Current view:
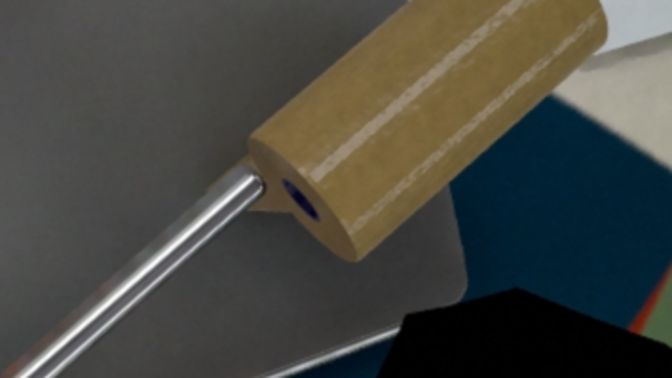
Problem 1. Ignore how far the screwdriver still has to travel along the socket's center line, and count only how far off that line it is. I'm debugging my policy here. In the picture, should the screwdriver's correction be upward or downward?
Downward
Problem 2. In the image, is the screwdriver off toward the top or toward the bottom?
Top
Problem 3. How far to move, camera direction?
2 mm toward the camera.
